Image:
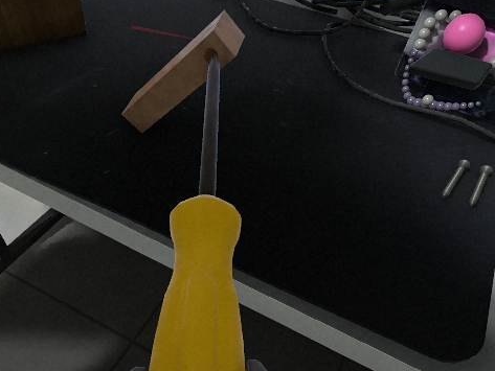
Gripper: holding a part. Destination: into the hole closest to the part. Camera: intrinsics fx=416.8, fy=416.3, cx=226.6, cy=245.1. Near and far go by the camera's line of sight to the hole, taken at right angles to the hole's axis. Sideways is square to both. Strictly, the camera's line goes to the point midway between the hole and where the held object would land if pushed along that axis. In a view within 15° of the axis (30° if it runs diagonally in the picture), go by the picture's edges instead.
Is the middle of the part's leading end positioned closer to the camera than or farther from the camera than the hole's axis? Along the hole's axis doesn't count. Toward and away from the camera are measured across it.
Closer
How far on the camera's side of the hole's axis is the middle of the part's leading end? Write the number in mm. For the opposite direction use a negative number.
2.8
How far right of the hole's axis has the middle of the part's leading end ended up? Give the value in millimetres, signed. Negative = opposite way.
1.7
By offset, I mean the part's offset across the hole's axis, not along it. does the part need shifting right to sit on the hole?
no
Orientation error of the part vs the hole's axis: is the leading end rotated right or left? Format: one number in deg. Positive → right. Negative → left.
-11
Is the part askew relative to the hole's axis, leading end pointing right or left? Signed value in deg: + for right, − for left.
-11
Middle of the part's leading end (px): x=214, y=55
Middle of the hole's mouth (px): x=210, y=55
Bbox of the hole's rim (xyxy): [203, 47, 218, 63]
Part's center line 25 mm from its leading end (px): x=213, y=81
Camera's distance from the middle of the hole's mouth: 24.0 cm
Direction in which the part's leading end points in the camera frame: [0.01, -0.79, 0.61]
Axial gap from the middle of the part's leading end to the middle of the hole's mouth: 2.4 mm
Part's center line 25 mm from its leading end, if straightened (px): x=202, y=80
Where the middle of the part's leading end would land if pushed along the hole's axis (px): x=215, y=53
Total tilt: 12°
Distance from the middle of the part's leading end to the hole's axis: 3.2 mm
